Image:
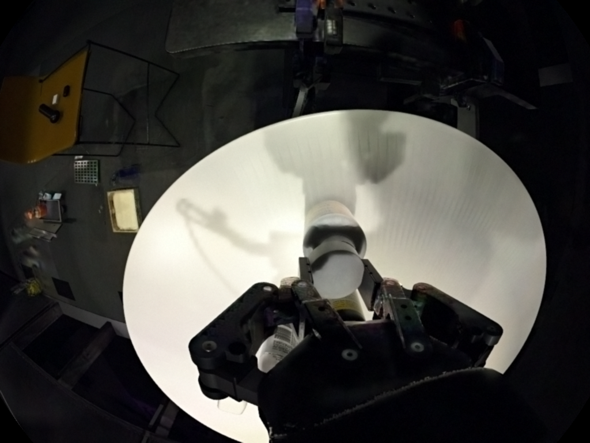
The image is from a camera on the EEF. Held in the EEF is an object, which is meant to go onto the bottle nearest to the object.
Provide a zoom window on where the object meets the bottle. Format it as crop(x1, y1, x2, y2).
crop(280, 220, 380, 320)
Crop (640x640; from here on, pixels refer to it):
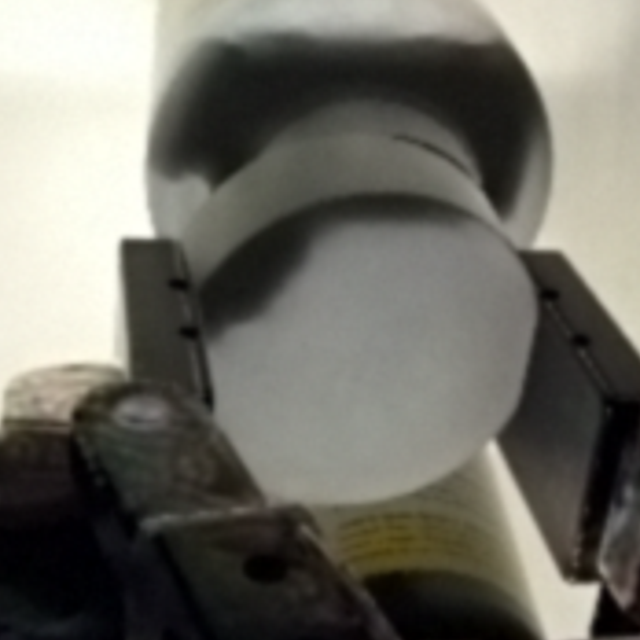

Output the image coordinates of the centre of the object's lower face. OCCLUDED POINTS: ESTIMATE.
[339, 292]

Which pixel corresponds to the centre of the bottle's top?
[371, 253]

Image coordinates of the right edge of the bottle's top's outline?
[496, 223]

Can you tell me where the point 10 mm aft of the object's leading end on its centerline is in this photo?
[355, 338]

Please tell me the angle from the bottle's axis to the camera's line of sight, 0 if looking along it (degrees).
27

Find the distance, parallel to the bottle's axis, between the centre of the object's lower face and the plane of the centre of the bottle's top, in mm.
11.9 mm

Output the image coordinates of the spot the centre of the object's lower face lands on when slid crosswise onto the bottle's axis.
[382, 299]

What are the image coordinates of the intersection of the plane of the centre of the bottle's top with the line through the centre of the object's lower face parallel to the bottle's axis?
[330, 247]

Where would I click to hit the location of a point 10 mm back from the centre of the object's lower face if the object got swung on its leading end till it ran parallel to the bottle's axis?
[347, 334]

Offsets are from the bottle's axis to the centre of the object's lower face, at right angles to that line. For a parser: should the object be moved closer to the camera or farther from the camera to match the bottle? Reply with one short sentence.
It should be moved farther from the camera.

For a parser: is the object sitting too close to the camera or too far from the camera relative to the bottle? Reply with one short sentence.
It is too close to the camera.

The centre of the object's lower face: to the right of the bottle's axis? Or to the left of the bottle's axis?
Left

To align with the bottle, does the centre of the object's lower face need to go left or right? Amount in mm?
4.6 mm right

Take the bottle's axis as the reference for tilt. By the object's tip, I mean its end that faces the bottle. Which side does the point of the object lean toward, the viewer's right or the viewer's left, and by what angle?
The viewer's left, 4°

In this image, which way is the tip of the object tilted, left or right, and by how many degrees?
Left, 4 degrees

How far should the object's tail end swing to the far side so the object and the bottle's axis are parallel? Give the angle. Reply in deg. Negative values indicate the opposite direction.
-4
